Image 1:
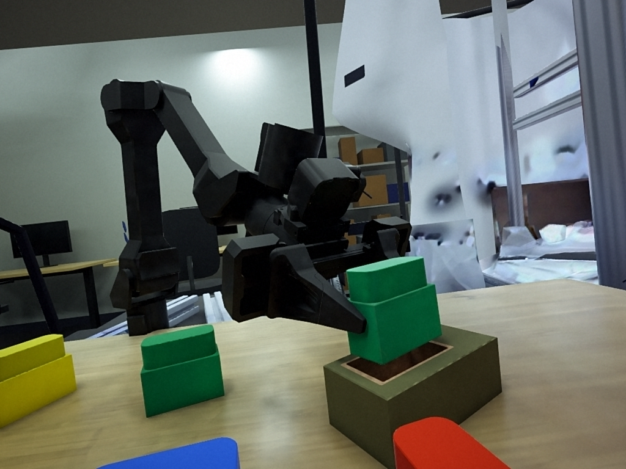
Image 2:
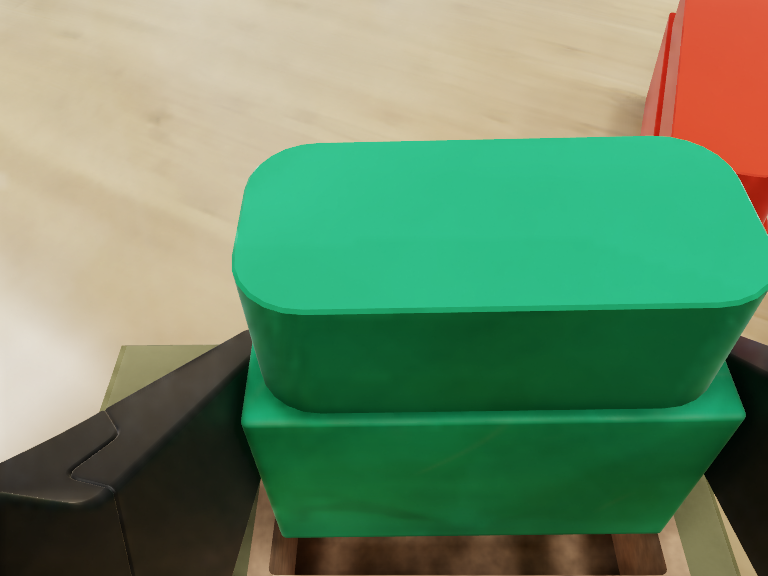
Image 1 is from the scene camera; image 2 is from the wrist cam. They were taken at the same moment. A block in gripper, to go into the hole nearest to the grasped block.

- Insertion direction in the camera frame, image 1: [0.11, 0.99, 0.05]
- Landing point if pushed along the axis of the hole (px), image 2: (461, 473)
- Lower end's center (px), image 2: (463, 449)
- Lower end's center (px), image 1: (397, 344)
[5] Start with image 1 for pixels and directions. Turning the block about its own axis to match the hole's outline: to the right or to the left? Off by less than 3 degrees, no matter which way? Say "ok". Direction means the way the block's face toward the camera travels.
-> ok
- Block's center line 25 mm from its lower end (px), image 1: (392, 309)
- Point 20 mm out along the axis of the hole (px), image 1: (395, 328)
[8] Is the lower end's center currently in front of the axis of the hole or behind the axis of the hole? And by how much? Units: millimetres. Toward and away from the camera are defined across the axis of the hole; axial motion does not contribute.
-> 0.8 mm in front
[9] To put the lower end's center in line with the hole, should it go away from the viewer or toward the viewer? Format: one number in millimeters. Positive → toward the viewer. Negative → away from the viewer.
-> -0.8
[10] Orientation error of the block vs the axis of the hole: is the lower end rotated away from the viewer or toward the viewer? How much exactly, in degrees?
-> 1.5 degrees toward
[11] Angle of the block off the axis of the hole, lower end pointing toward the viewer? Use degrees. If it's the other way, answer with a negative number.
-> 1.5
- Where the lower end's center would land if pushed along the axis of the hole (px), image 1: (398, 356)
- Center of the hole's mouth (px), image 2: (459, 477)
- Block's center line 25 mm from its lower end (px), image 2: (474, 372)
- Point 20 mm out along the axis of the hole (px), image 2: (465, 419)
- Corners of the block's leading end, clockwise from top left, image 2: (295, 378), (621, 373), (663, 533), (280, 538)
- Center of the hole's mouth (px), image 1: (398, 355)
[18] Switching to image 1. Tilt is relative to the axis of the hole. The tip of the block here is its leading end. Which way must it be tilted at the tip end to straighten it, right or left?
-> left
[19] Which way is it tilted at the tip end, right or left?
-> right
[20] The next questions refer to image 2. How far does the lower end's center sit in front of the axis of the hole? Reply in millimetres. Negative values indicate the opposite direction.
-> -0.8
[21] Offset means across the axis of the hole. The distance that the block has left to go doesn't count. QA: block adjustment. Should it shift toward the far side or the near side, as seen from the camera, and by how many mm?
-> Near side, 0.8 mm
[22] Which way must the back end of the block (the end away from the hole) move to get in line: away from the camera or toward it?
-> Away from the camera
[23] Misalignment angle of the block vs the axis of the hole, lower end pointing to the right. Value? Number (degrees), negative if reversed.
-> -0.9
